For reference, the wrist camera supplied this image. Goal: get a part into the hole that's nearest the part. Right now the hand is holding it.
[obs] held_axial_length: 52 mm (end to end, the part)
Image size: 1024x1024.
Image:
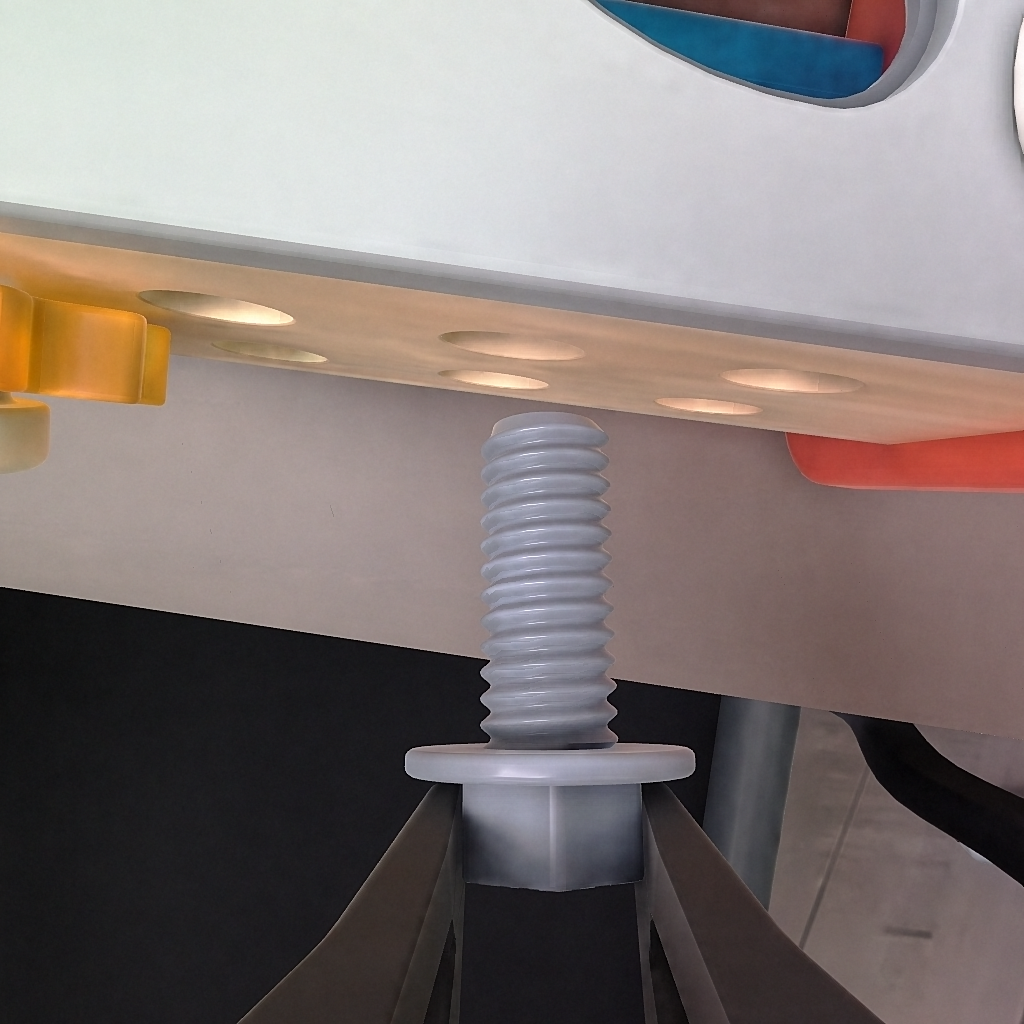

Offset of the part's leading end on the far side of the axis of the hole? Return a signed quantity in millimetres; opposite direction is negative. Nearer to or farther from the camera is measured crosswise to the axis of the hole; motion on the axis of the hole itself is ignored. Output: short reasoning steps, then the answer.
Leading end at [548, 427], hole at [512, 345]
Gap along the axis ≈ 9.0 mm
Pushed straight in, it lands at [556, 355]
Its miss has a component of 4.4 px farther from the camera
Scale that way ≈ 1.36 px/mm
Offset = 4.4 / 1.36 = 3.2 mm
Answer: 3.2
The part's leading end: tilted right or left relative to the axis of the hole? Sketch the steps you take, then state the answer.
Leading end at [548, 427]
50 mm back along its center line: [554, 852]
If it were straight, that would be at [502, 825]
The difference has a component of 49.2 px right
At about 8.43 px/mm, that's 49.2 / 8.43 = 5.8 mm
Its tail end leans asin(5.8 / 50) = 7° that way, so its leading end points left
Answer: left
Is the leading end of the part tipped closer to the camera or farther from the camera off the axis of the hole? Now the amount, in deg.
farther, 13°
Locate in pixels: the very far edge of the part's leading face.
[546, 443]
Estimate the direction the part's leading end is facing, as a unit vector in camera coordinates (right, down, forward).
[-0.01, -0.98, 0.21]
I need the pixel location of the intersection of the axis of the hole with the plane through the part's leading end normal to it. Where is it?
[503, 420]
